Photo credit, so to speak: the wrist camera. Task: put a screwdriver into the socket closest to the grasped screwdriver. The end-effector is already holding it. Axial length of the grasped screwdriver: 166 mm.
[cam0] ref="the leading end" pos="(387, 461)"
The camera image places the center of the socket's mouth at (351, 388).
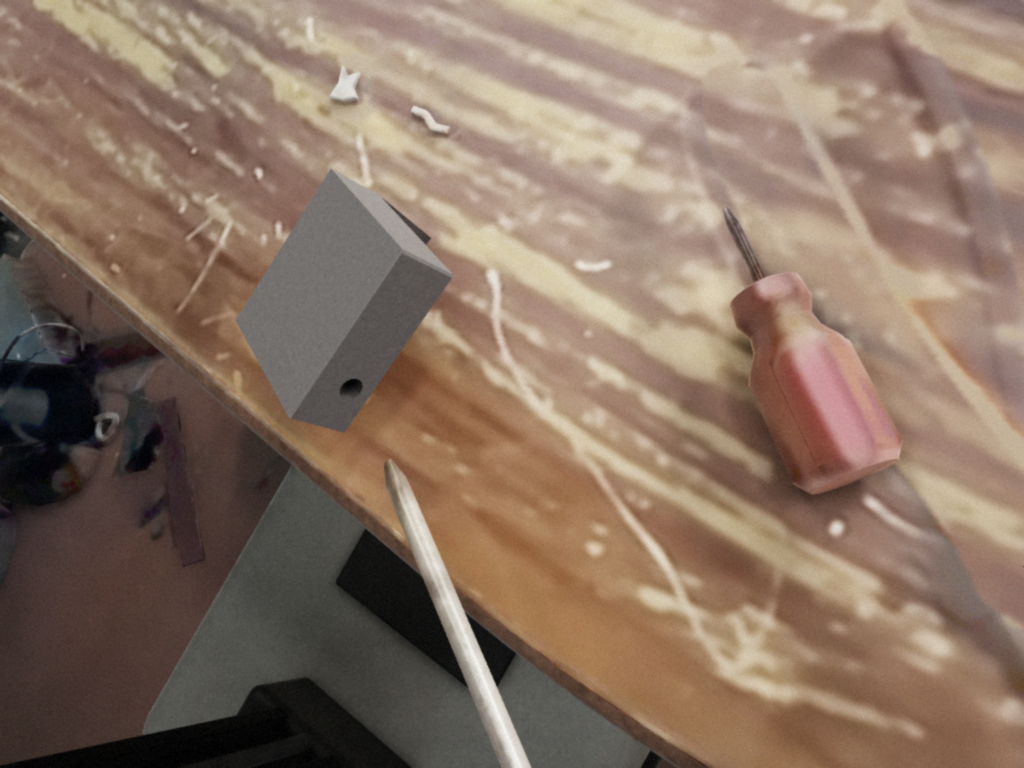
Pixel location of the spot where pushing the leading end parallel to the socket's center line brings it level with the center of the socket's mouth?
(341, 389)

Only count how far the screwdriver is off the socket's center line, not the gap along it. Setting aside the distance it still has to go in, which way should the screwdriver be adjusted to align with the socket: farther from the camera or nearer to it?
Farther

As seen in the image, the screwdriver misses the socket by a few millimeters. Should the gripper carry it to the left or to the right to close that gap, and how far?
To the right, 1.9 mm

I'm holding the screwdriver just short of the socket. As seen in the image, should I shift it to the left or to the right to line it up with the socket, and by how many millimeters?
To the right, 1.9 mm

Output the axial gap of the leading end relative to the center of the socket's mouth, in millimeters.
25.8 mm

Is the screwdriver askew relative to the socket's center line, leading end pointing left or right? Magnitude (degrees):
Right, 9°

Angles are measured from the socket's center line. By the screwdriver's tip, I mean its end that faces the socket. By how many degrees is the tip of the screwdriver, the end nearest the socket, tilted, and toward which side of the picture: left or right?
9° to the right

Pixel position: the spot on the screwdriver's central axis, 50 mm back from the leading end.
(482, 690)

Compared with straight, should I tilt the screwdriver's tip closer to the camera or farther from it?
Farther from the camera.
